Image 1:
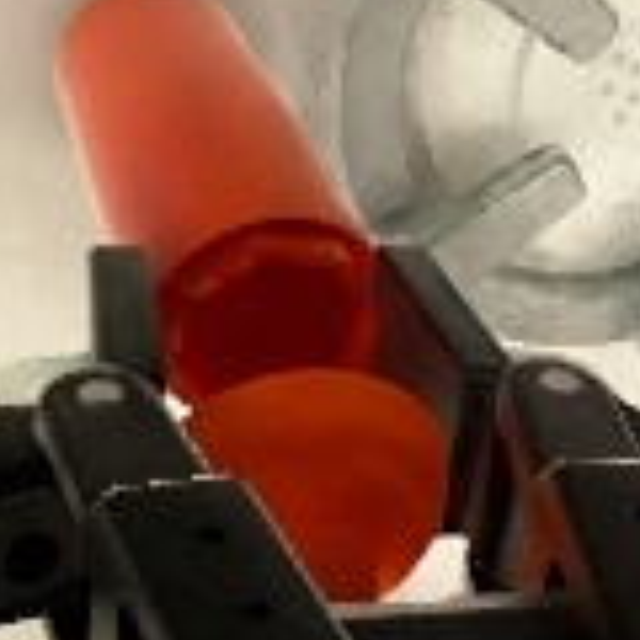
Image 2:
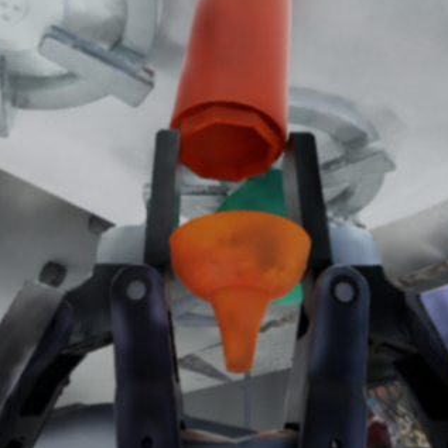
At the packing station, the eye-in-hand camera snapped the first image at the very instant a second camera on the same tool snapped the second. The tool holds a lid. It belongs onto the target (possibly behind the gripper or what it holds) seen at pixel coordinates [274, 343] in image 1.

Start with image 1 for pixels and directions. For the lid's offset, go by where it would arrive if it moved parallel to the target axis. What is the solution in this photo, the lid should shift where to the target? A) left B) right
B
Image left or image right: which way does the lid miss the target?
Image left
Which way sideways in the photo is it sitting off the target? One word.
left
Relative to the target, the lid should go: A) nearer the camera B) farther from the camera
B
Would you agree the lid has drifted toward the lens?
Yes
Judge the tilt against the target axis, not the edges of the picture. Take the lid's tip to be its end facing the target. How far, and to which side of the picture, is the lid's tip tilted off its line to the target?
3.1° to the right
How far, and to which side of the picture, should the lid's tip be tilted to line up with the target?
3.1° to the left
